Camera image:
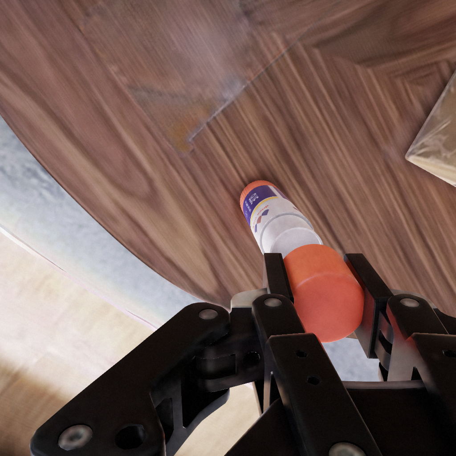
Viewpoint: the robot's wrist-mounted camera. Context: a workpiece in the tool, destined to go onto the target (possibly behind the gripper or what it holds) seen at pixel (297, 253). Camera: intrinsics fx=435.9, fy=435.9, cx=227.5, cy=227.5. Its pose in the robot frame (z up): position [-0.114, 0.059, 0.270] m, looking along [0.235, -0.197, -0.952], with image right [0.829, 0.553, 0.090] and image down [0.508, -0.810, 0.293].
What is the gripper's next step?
Swing the workpiece's back end 4° right, pivoting on its leading end. Shift the workpiece 0.6 mm left and 1.4 mm up in the image. Then guide it straight on.

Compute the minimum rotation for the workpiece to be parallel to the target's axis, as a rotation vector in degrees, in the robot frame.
[-4, 3, 0]

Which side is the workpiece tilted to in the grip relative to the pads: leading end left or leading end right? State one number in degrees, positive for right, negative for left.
-1

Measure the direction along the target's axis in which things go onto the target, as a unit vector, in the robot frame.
[0.00, 0.00, -1.00]
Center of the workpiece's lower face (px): (311,276)
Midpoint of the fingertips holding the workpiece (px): (311,276)
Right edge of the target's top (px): (324,252)
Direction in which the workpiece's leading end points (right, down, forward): [-0.01, -0.32, 0.95]
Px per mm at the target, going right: 2.3
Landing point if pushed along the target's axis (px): (298,256)
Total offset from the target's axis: 1.6 mm
